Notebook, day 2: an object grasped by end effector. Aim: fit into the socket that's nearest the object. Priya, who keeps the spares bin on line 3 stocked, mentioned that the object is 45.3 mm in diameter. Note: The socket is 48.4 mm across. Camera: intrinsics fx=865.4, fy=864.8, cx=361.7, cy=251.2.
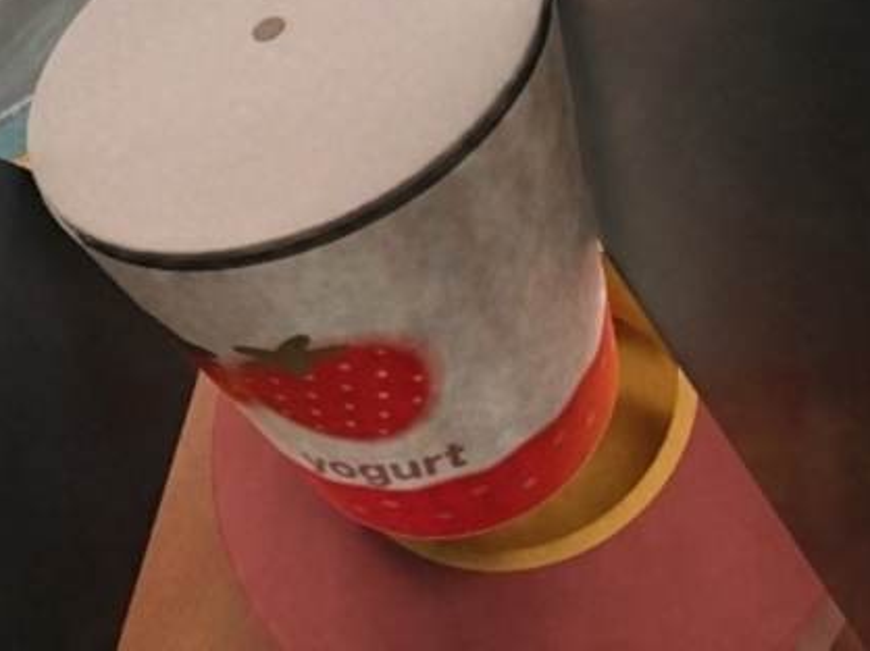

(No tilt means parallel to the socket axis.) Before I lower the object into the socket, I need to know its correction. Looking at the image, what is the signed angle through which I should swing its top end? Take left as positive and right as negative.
5°

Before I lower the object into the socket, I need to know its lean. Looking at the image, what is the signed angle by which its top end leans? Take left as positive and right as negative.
-5°

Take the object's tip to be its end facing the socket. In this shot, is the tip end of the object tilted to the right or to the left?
It's tilted to the left.

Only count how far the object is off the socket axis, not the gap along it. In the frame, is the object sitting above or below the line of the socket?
Below

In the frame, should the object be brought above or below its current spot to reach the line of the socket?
Above

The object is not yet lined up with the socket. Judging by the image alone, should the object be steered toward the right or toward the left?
Toward the right

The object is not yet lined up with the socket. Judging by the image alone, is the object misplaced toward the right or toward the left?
Toward the left

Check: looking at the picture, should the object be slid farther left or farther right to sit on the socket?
Farther right

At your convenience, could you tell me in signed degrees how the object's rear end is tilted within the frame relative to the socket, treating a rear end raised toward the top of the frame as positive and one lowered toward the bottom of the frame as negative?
+2°
